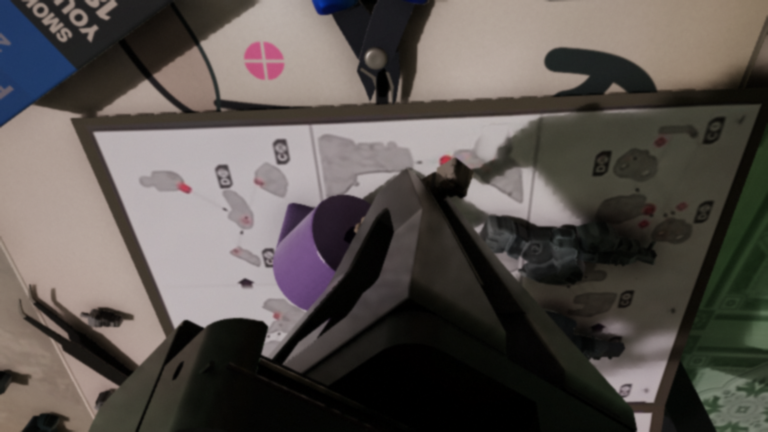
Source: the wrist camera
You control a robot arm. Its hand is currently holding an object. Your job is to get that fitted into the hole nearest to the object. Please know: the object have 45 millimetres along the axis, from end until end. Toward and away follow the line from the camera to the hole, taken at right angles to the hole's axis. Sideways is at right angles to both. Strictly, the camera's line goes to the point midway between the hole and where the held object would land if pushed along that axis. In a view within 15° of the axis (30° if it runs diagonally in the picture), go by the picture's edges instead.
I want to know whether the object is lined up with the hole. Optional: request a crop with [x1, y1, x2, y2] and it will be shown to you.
[310, 190, 410, 290]
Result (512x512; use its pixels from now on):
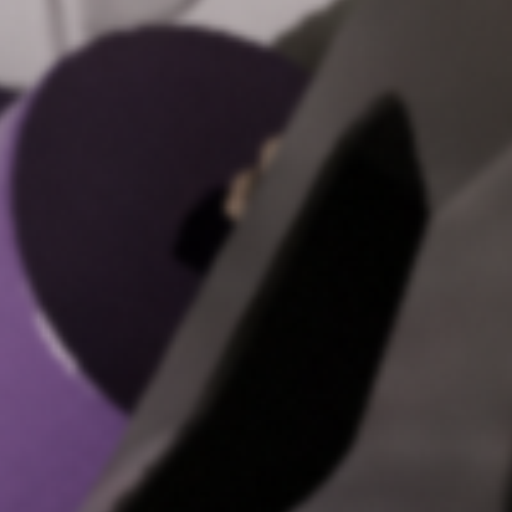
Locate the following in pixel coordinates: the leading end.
x=277, y=200
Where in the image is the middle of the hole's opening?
x=232, y=240
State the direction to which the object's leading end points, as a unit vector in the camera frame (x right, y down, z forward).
[-0.60, 0.35, 0.73]
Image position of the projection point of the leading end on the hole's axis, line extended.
x=306, y=180
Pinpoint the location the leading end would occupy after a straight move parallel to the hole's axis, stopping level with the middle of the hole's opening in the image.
x=203, y=260
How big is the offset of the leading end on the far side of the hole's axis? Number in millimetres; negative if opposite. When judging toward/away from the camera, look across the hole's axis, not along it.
-2.9
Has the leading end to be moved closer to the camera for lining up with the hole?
No
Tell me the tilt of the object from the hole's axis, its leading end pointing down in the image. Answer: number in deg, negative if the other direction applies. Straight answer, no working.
-5.9
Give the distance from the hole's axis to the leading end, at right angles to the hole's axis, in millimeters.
2.9
